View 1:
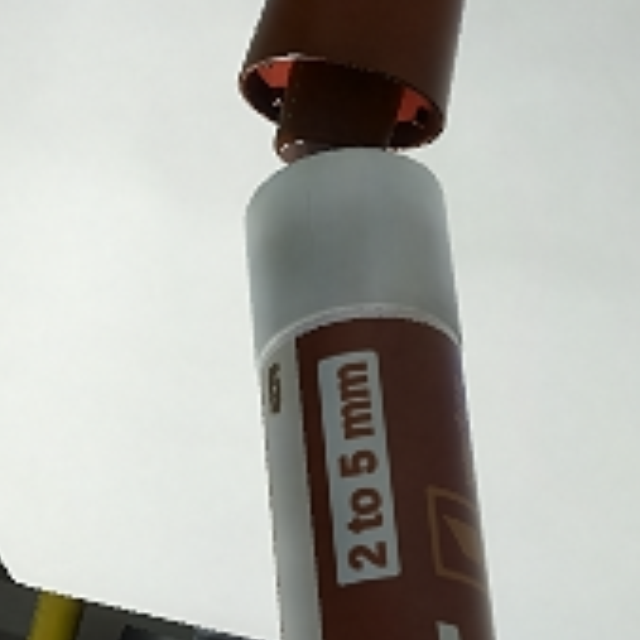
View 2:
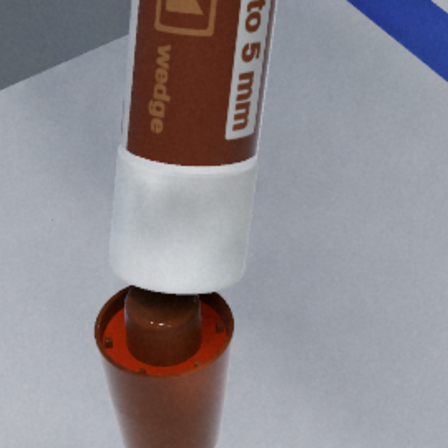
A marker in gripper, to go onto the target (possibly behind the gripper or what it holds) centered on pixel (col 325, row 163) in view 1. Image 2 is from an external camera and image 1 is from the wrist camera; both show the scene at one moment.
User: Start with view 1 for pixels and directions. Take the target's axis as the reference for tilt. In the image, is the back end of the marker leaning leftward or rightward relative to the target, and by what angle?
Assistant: Rightward, 17°
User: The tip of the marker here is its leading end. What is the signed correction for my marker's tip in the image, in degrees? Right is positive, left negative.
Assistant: 17°
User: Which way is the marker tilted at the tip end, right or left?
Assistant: Left
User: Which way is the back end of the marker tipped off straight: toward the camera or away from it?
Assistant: The back end is tipped toward the camera.
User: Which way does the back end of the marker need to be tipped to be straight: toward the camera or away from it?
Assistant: The back end needs to be tipped away from the camera.
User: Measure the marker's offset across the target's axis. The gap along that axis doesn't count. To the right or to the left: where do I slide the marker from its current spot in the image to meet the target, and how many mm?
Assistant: To the left, 2.5 mm
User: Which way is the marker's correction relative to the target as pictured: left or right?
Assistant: Left
